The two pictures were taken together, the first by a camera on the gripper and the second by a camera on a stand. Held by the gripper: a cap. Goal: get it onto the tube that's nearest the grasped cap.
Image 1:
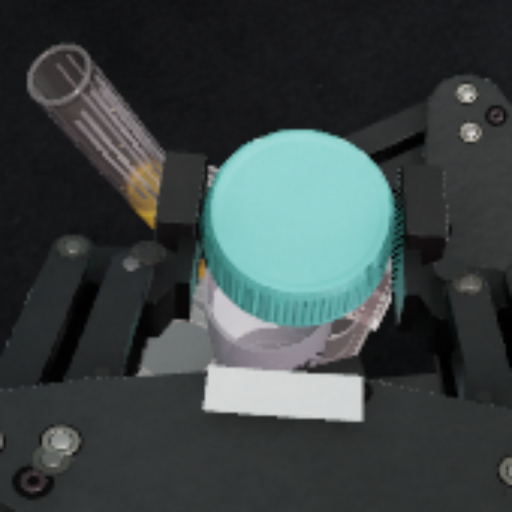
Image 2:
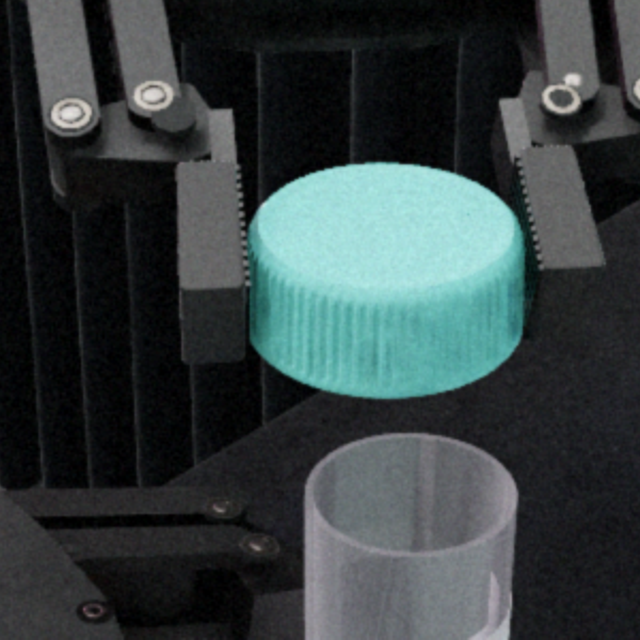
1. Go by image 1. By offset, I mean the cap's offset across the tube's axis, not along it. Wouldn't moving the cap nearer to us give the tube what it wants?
Yes
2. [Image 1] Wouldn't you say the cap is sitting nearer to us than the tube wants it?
No
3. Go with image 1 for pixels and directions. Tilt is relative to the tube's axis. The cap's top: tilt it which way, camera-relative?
Toward the camera.
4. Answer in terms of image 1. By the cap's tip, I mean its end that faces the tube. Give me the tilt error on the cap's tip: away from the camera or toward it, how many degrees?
Toward the camera, 3°
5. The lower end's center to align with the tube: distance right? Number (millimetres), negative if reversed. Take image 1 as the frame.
-4.2
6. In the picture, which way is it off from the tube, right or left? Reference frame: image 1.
right
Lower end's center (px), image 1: (297, 239)
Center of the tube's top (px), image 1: (270, 288)
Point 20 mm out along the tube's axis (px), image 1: (272, 257)
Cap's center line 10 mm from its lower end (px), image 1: (299, 218)
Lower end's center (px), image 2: (384, 319)
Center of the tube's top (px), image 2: (411, 491)
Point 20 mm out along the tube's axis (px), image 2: (415, 360)
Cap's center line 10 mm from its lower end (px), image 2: (386, 249)
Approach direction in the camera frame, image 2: [-0.04, 0.90, 0.44]
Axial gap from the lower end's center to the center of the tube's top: 27.1 mm
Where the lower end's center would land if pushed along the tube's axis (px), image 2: (381, 500)
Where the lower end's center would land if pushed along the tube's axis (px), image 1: (291, 282)
